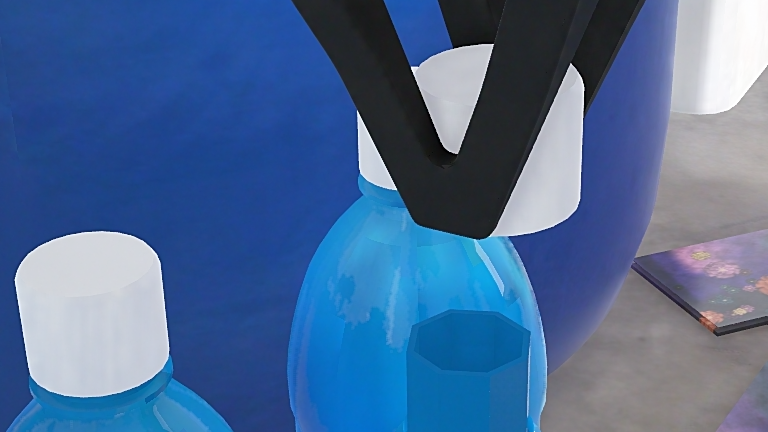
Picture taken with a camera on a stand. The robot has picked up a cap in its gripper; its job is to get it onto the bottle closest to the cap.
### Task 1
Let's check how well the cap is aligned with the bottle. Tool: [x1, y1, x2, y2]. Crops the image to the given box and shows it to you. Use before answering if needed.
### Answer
[340, 42, 730, 432]
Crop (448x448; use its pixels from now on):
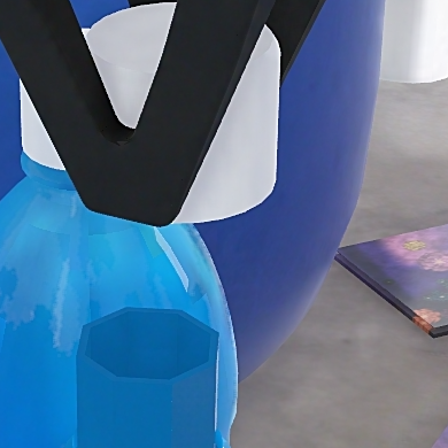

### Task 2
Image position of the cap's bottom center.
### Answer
[178, 176]

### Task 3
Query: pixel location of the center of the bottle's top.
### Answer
[148, 344]

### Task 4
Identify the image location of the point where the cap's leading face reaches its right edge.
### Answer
[275, 176]

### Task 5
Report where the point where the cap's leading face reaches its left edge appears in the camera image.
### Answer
[81, 176]

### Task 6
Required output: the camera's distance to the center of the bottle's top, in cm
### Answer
29.2 cm

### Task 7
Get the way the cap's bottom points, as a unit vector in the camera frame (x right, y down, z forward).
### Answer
[0.03, 0.88, 0.47]

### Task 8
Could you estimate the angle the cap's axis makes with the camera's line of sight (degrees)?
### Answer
62 degrees

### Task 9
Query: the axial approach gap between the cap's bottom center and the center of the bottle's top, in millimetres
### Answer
34.1 mm

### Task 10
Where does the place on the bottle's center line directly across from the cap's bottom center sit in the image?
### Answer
[149, 165]

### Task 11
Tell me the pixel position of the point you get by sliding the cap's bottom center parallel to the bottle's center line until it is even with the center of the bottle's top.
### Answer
[175, 357]

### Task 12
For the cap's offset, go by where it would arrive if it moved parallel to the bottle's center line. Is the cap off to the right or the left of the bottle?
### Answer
It's off to the right.

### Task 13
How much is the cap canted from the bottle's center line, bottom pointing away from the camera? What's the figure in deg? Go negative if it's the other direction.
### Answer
1

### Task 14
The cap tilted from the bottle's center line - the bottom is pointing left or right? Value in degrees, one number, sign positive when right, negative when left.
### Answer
0

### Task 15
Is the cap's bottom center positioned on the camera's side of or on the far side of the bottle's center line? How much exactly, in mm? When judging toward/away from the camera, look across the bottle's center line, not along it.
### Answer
camera's side, 3.8 mm

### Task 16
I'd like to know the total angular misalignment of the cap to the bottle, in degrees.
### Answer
1 degree
